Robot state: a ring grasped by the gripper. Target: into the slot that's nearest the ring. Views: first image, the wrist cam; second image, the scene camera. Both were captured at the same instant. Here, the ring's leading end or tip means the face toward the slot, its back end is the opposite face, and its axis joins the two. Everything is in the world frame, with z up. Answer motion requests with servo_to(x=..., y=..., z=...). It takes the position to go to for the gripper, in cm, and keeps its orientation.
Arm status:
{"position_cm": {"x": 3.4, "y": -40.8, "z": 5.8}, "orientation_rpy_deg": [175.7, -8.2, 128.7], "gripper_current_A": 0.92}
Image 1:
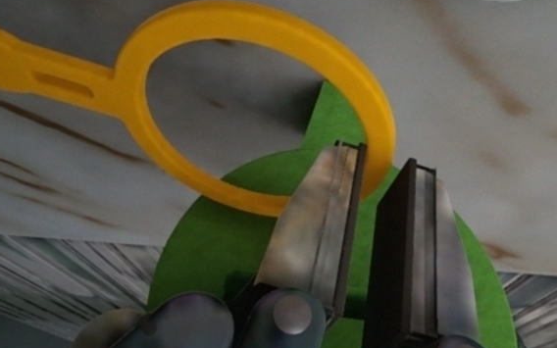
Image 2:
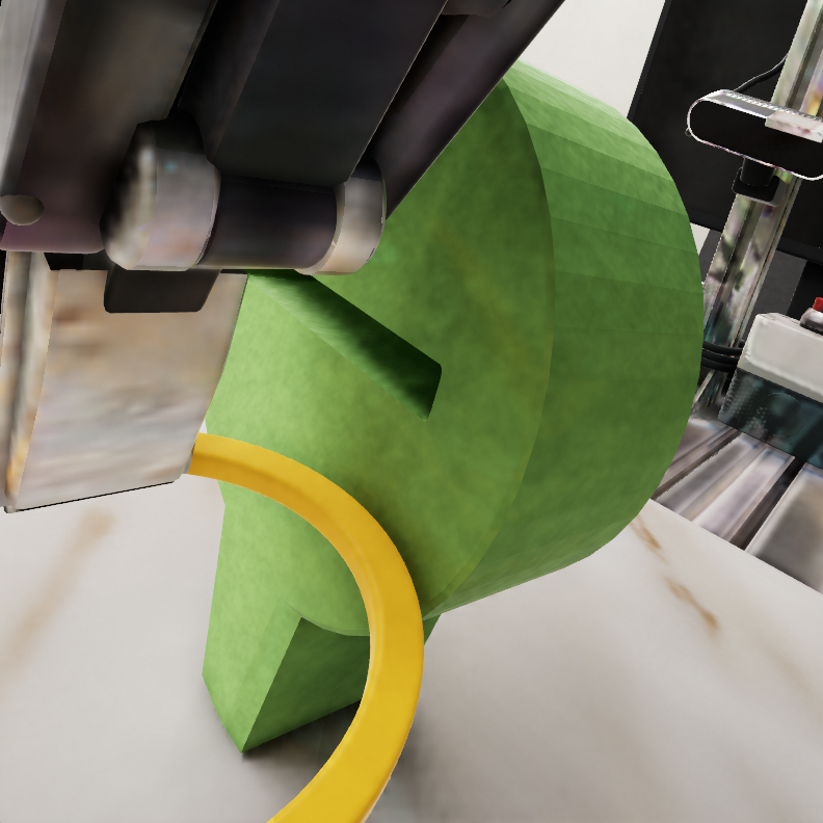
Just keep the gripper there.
servo_to(x=3.4, y=-40.8, z=5.8)
